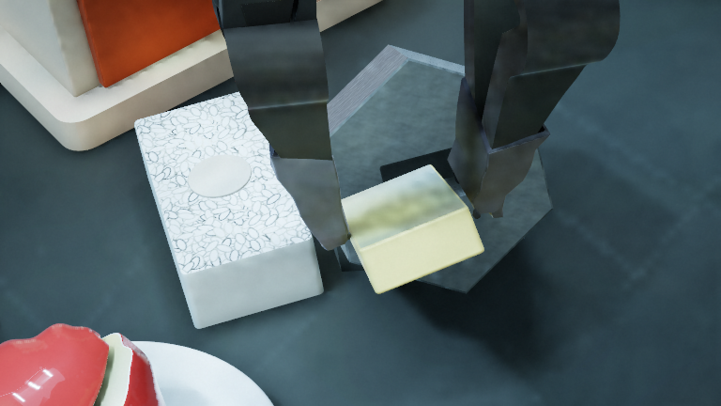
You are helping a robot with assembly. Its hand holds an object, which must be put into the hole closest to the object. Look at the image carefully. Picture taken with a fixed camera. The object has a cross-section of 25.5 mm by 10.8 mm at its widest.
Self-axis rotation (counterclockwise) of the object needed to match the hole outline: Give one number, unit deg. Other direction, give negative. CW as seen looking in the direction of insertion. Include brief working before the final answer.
Across its leading end, its midline runs from (343, 221) to (438, 183)
Matched to the hole, that would run from (341, 215) to (440, 189)
So it's rolled about 7° counterclockwise
=> -7

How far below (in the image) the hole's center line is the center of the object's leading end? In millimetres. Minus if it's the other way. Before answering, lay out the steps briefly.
Leading end at (391, 202), hole at (437, 177)
Gap along the axis ≈ 11.4 mm
Pushed straight in, it lands at (386, 196)
Its miss has a component of 19.1 px down in the image
Scale that way ≈ 3.95 px/mm
Offset = 19.1 / 3.95 = 4.8 mm
=> 4.8

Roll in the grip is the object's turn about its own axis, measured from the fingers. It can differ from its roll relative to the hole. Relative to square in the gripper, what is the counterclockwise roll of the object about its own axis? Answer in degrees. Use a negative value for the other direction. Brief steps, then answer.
Across its leading end, its midline runs from (343, 221) to (438, 183)
Square in the fingers, that would run from (339, 209) to (442, 195)
So it's rolled about 14° counterclockwise
=> 14
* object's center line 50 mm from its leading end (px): (410, 232)
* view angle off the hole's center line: 10°
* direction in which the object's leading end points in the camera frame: [-0.08, -0.14, 0.99]
